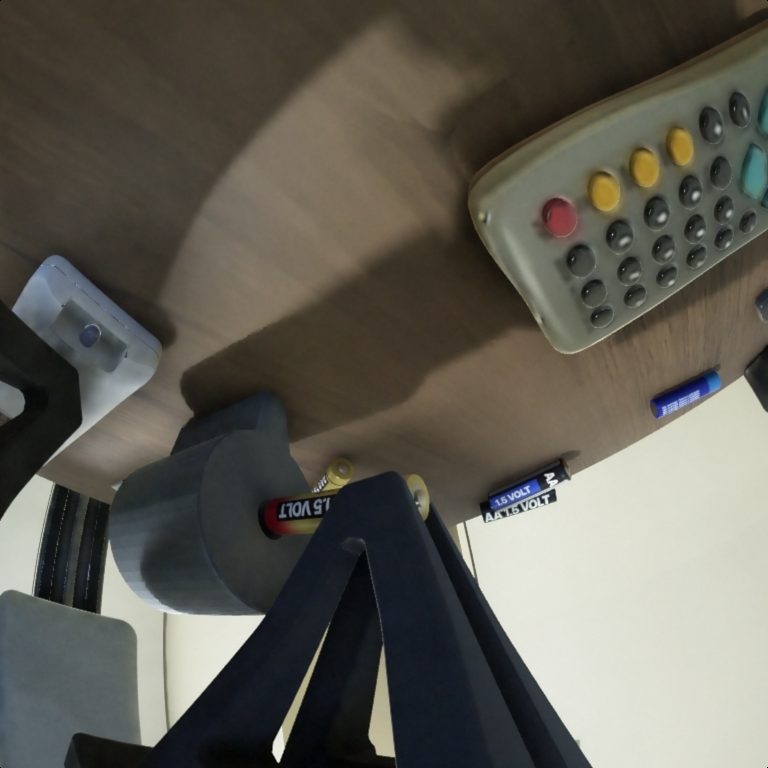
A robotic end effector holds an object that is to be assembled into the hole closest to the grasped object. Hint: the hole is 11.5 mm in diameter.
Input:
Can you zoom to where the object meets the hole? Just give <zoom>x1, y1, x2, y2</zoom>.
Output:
<zoom>230, 460, 360, 590</zoom>
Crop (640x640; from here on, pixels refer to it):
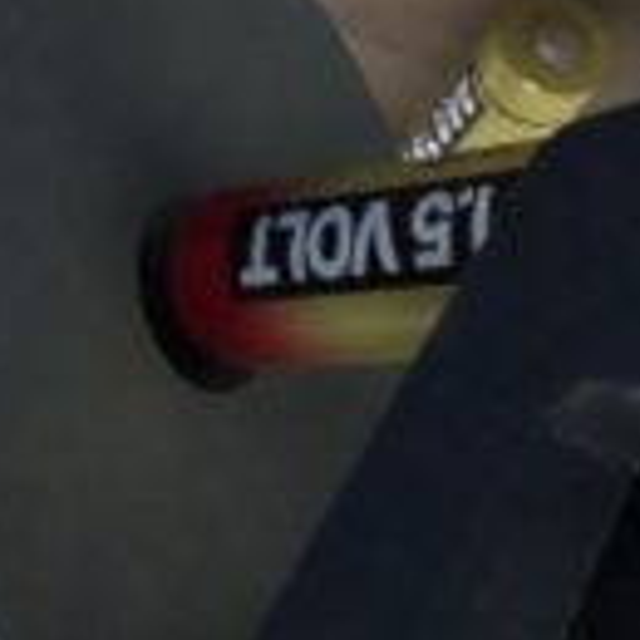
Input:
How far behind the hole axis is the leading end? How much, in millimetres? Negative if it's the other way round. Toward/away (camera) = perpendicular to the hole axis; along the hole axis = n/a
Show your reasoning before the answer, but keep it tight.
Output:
Leading end at (237, 277), hole at (205, 292)
Gap along the axis ≈ 1.0 mm
Pushed straight in, it lands at (223, 280)
Its miss has a component of 20.6 px away from the viewer
Scale that way ≈ 10.67 px/mm
Offset = 20.6 / 10.67 = 1.9 mm
So: 1.9
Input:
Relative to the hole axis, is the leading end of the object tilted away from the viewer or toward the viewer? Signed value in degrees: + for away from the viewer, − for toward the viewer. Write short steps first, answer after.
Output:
Leading end at (237, 277)
10 mm back along its center line: (362, 265)
If it were straight, that would be at (384, 243)
The difference has a component of 22.8 px toward the viewer
At about 10.0 px/mm, that's 22.8 / 10.0 = 2.3 mm
Its rear end leans asin(2.3 / 10) = 13° that way, so its leading end points away from the viewer
So: 13
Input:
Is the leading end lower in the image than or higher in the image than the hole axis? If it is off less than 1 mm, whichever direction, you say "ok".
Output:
ok
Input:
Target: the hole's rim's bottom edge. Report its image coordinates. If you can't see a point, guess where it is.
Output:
(231, 393)
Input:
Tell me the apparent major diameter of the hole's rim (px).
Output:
208
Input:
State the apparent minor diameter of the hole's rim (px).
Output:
124
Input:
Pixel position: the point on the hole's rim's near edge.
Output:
(141, 306)
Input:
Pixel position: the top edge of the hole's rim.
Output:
(180, 191)
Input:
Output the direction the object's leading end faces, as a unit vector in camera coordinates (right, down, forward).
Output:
[-0.83, 0.29, 0.48]
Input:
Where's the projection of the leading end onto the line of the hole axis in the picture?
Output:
(219, 289)
